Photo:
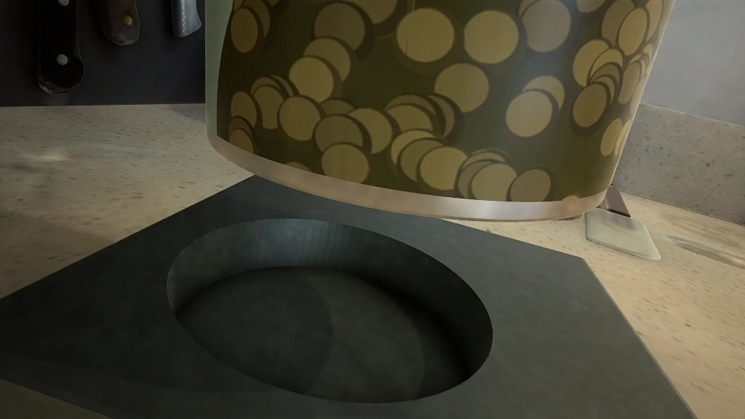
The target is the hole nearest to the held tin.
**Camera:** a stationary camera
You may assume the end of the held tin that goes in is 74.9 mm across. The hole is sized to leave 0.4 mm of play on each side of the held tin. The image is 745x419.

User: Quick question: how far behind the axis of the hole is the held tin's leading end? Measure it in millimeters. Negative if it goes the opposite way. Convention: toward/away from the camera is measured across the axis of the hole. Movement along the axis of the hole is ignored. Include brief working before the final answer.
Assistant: Bottom at (404,148), hole at (338,282)
Gap along the axis ≈ 36.6 mm
Pushed straight in, it lands at (365,301)
Its miss has a component of 12.8 px toward the viewer
Scale that way ≈ 2.16 px/mm
Offset = 12.8 / 2.16 = 5.9 mm
Answer: -5.9

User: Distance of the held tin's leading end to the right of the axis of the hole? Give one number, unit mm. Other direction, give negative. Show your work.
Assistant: Bottom at (404,148), hole at (338,282)
Gap along the axis ≈ 36.6 mm
Pushed straight in, it lands at (365,301)
Its miss has a component of 30.1 px to the right
Scale that way ≈ 4.23 px/mm
Offset = 30.1 / 4.23 = 7.1 mm
Answer: 7.1

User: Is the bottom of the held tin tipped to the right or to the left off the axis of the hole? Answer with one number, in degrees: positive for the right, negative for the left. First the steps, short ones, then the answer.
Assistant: Bottom at (404,148)
20 mm back along its center line: (421,43)
If it were straight, that would be at (430,44)
The difference has a component of 9.1 px to the left
At about 5.36 px/mm, that's 9.1 / 5.36 = 1.7 mm
Its back end leans asin(1.7 / 20) = 5° that way, so its bottom points to the right
Answer: 5

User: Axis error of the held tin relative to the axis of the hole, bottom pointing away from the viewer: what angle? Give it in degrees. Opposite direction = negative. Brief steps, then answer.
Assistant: If it were straight, the held tin would be seen about 80° from end-on
It's seen about 78° from end-on
Its back end leans 80 - 78 = 2° toward the viewer, so its bottom points away from the viewer
Answer: 2

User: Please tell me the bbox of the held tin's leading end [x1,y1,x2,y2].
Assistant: [207, 110, 604, 224]

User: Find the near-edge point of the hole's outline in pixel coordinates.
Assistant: (304,394)

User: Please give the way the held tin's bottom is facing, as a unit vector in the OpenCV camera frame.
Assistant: [-0.13, 0.92, 0.36]

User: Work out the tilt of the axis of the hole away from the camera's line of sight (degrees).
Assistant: 61

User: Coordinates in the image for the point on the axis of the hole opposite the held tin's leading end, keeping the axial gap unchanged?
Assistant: (372,135)
